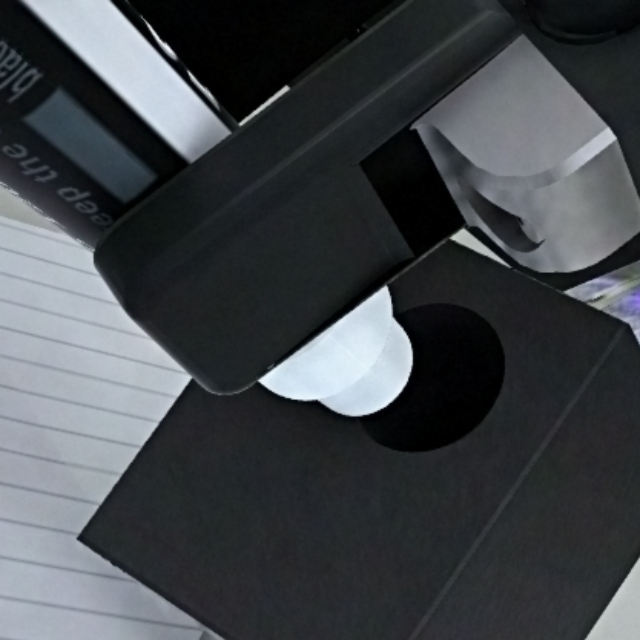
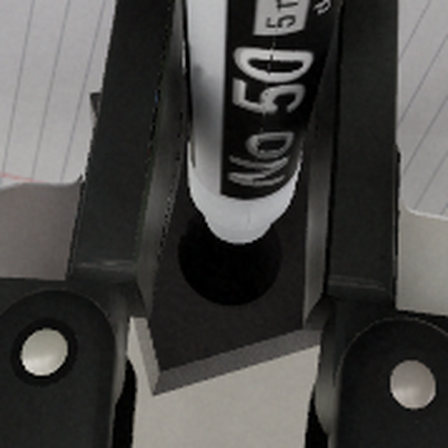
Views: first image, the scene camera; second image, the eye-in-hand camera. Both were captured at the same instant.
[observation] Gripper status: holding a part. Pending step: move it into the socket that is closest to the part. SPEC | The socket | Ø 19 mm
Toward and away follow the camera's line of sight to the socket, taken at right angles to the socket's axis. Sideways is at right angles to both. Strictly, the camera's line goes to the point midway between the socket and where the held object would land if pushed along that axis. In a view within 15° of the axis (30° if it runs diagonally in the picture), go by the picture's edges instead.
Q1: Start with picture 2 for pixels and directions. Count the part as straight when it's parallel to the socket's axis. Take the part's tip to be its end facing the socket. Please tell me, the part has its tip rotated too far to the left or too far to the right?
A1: Too far to the right.

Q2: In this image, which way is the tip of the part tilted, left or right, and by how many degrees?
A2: Right, 6.3 degrees

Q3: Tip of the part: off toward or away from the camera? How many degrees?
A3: Toward, 2.0°

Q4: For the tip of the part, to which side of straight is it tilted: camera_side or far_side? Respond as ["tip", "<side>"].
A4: ["tip", "camera_side"]

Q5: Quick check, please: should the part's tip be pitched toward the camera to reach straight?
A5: No

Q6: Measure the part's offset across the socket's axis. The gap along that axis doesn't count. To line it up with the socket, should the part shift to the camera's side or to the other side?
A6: the camera's side

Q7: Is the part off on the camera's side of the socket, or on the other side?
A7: the other side

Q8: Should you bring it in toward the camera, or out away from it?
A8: In toward the camera
